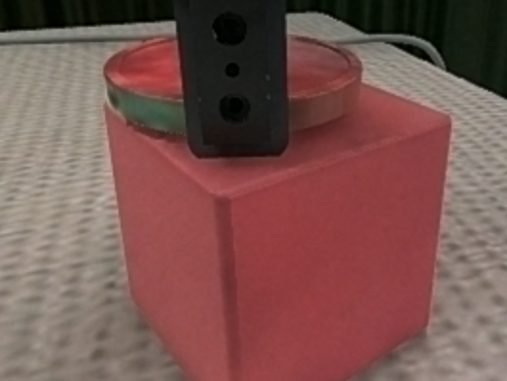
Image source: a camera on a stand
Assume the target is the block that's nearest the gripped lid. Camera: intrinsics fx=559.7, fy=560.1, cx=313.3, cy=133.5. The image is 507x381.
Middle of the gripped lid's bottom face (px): (237, 88)
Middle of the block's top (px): (271, 104)
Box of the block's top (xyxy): [95, 56, 459, 194]
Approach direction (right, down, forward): [-0.01, 0.92, 0.39]
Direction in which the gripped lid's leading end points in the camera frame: [-0.03, 0.92, 0.39]
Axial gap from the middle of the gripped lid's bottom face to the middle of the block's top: 2.3 mm
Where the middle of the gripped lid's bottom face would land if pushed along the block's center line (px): (237, 95)
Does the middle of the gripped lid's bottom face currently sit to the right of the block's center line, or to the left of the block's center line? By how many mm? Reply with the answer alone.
9.5 mm left
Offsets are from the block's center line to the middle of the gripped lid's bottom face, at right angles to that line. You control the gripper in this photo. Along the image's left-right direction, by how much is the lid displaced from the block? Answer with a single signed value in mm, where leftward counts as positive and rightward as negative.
+9.5 mm
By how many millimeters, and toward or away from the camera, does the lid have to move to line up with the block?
8.6 mm toward the camera.
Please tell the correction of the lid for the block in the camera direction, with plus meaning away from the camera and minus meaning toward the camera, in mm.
-8.6 mm
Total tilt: 1°
